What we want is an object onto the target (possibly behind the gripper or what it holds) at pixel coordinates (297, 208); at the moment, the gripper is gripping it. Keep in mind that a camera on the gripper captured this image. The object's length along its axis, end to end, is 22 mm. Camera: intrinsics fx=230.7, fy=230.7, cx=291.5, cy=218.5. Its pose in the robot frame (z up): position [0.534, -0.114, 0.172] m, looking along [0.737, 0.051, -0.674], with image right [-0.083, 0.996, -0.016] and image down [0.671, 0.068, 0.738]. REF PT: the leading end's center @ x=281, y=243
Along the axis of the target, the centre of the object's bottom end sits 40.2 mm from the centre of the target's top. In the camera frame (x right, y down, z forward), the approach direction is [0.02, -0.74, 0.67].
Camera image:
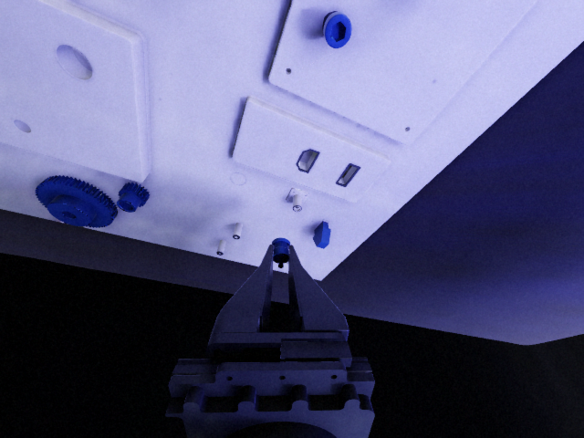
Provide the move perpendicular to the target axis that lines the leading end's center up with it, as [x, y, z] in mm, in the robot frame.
[0.8, 12.8, 0.0]
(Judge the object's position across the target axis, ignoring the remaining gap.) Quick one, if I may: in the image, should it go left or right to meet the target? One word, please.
right
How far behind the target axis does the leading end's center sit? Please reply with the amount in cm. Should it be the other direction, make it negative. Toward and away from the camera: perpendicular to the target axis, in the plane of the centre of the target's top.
-0.15
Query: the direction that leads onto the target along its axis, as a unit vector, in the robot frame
[0.00, 0.00, -1.00]
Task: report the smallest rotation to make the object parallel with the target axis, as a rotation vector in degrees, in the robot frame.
[1, 2, 0]
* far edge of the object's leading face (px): x=281, y=248
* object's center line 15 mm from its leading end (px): x=280, y=259
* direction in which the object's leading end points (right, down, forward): [-0.01, -0.72, 0.70]
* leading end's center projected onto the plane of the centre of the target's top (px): x=283, y=207
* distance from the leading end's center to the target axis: 1.29 cm
